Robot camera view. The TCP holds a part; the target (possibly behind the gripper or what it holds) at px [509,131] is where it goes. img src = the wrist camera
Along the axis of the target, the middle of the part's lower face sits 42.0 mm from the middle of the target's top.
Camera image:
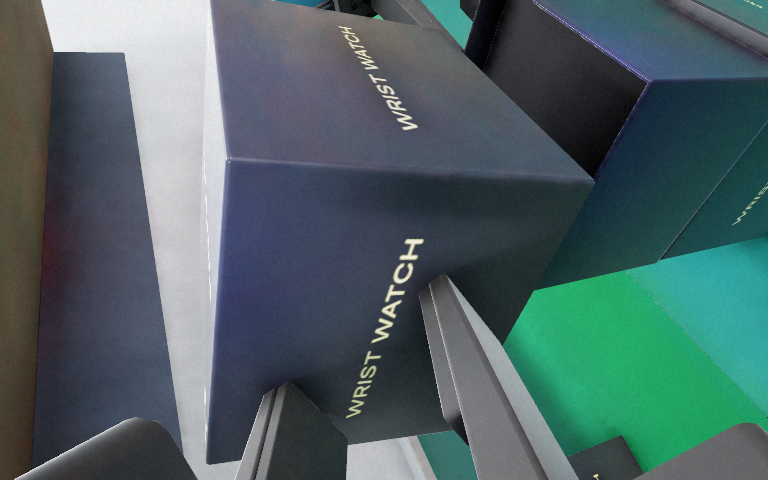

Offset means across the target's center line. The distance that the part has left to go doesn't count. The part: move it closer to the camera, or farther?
Farther

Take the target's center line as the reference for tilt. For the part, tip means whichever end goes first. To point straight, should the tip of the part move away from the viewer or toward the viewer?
away

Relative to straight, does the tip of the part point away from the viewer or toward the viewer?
toward

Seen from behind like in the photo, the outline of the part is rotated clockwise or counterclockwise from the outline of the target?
counterclockwise

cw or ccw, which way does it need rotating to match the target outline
cw

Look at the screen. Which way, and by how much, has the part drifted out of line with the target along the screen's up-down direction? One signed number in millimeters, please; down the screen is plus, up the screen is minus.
+29.2 mm

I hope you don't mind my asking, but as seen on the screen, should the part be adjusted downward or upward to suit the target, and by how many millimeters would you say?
Upward, 29.2 mm

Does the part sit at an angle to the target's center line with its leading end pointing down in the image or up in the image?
Down

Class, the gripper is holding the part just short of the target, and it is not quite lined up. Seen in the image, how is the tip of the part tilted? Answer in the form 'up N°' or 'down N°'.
down 8°
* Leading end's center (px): (446, 222)
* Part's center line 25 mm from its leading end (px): (373, 221)
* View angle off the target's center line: 52 degrees
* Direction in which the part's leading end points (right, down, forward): [0.93, 0.01, 0.36]
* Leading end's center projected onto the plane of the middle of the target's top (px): (548, 207)
